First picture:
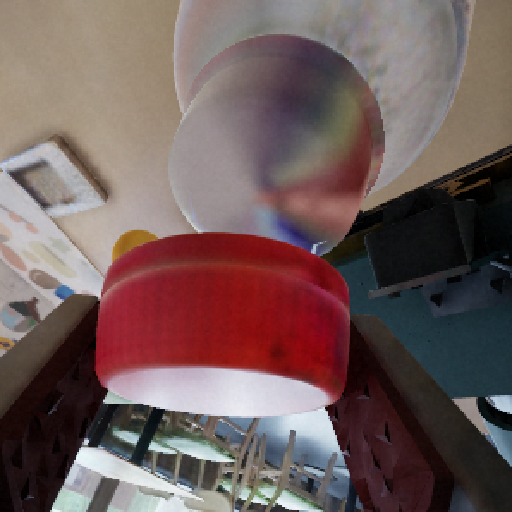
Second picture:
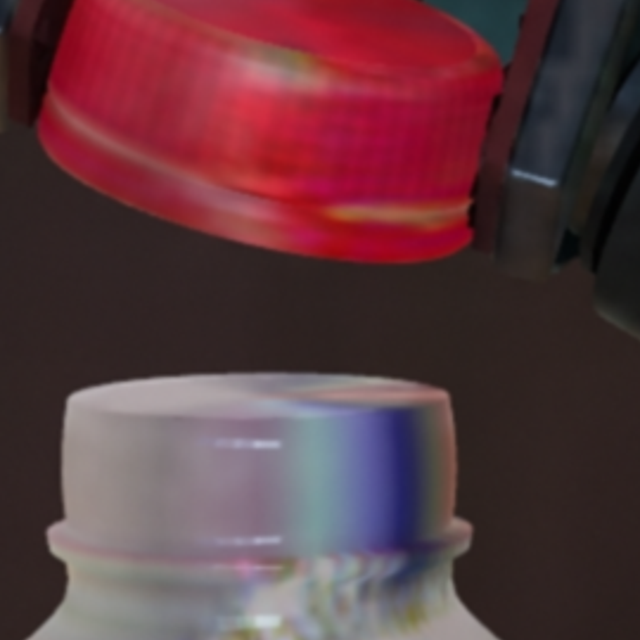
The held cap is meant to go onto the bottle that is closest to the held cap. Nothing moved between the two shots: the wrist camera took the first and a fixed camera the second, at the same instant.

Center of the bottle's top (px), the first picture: (258, 198)
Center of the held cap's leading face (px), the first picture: (224, 301)
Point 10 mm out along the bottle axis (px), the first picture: (241, 237)
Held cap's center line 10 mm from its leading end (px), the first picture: (221, 355)
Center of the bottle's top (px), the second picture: (257, 396)
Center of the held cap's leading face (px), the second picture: (254, 183)
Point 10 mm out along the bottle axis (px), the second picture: (256, 289)
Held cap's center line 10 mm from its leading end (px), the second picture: (280, 80)
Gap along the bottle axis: 20.3 mm
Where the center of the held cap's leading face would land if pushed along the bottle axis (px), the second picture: (257, 403)
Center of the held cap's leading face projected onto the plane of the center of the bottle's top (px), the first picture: (257, 219)
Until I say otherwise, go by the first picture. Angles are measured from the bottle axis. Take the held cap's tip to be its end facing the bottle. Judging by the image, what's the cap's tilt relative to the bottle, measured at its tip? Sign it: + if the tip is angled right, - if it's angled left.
-17°
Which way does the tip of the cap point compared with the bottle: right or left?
Left
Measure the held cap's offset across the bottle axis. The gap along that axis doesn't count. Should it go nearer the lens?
Yes
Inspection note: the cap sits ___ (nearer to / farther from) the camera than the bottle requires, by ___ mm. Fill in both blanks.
Farther from, 4.8 mm
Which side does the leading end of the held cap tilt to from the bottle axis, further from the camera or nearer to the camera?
Nearer
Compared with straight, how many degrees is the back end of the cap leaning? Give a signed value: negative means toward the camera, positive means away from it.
+6°
